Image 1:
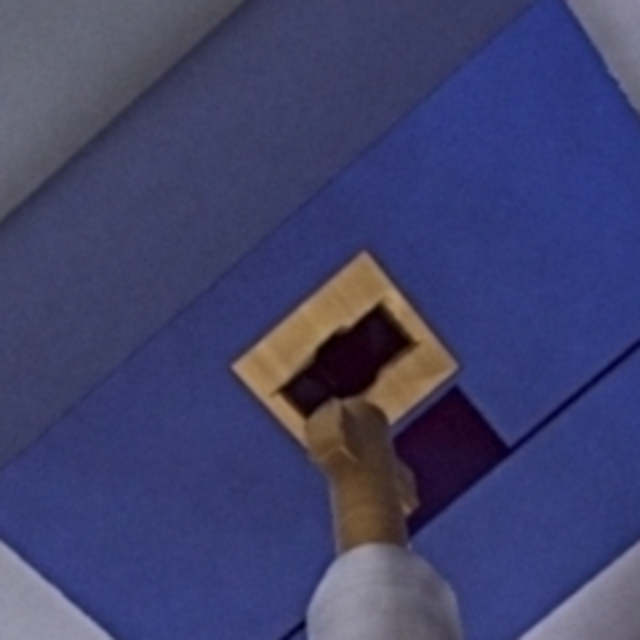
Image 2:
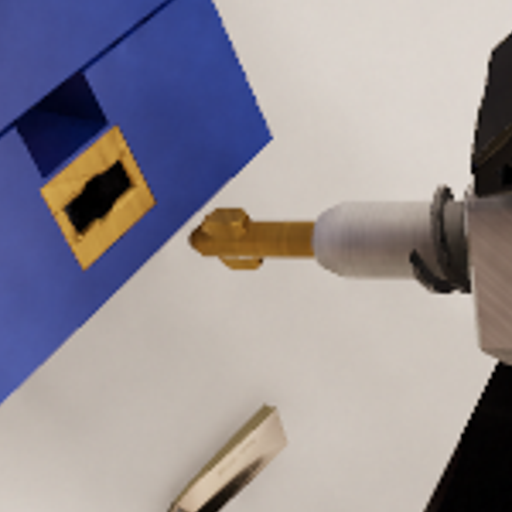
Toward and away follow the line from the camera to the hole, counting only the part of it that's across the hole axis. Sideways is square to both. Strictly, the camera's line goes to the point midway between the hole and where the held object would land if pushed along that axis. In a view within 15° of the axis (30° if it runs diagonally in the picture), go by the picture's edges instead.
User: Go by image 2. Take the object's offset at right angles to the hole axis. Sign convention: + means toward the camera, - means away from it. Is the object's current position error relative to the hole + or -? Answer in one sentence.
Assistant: The error is -.
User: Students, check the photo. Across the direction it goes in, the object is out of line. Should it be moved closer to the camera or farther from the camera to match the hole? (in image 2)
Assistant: Closer
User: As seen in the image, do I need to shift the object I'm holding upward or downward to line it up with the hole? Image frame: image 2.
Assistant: upward
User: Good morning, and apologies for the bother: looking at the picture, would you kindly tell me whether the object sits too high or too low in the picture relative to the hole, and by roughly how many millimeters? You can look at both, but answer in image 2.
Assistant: Too low, by 3.1 mm
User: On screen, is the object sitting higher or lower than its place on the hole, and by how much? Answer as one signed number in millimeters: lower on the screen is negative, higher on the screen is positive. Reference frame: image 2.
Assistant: -3.1 mm
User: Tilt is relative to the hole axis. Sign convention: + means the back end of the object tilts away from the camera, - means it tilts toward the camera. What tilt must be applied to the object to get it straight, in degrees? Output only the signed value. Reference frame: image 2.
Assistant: -11
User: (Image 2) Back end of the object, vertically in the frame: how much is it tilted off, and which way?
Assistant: 11°, up
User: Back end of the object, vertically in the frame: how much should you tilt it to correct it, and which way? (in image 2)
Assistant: 11°, down
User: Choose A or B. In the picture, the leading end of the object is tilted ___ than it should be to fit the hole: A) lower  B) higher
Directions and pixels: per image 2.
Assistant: A
